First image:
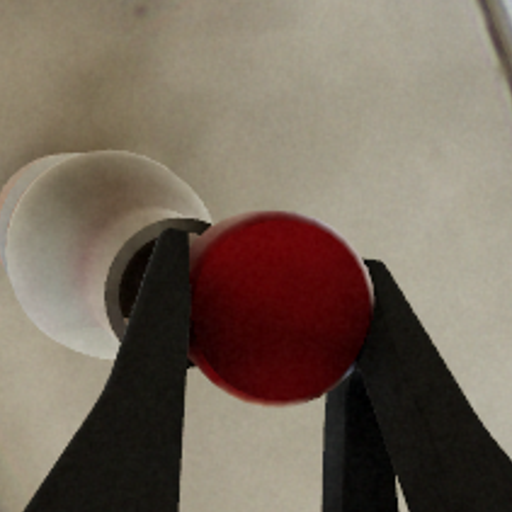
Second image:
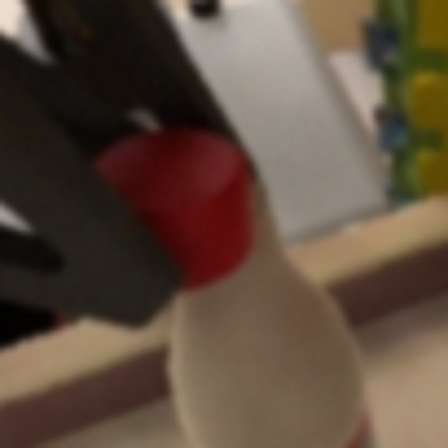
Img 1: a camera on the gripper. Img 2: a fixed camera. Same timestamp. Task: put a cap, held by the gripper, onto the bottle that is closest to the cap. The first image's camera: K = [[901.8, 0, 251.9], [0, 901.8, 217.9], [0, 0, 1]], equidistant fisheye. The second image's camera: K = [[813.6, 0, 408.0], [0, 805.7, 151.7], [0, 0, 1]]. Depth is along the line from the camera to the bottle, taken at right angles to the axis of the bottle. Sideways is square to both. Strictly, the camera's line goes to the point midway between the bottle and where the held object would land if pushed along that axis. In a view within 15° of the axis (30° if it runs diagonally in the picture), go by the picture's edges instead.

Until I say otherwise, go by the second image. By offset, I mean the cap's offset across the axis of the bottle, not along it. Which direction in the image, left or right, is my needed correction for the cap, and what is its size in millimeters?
Right, 6 mm
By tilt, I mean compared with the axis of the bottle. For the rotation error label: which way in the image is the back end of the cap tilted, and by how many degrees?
Right, 8°
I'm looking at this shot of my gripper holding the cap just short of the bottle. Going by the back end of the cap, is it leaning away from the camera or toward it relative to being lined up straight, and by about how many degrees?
Away from the camera, 6°
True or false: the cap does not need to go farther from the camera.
False
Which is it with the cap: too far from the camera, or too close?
Too close to the camera, 9 mm.
